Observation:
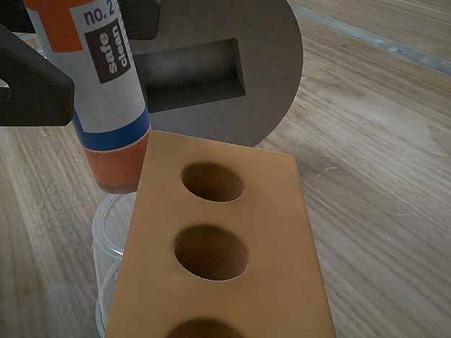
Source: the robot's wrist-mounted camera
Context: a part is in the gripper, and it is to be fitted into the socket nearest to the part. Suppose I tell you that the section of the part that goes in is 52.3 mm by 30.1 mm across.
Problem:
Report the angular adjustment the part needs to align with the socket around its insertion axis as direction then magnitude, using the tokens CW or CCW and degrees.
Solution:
CCW 19
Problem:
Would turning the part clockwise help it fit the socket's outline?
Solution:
No.
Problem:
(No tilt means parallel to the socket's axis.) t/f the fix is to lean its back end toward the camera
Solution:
false
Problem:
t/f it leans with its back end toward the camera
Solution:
true
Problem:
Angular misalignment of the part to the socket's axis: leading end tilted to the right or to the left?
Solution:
Right
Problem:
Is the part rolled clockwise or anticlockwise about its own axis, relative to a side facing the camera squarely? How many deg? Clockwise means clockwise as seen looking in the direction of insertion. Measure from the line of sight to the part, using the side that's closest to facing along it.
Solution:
11° clockwise
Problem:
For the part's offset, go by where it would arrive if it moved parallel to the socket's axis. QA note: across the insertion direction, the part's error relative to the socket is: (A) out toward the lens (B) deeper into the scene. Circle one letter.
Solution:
A
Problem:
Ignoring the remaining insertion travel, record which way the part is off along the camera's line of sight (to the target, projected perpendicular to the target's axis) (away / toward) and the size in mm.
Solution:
Toward, 5.4 mm
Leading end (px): (218, 175)
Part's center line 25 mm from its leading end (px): (217, 224)
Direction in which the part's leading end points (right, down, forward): [-0.01, -0.60, 0.80]
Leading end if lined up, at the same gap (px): (221, 186)
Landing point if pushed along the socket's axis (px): (188, 67)
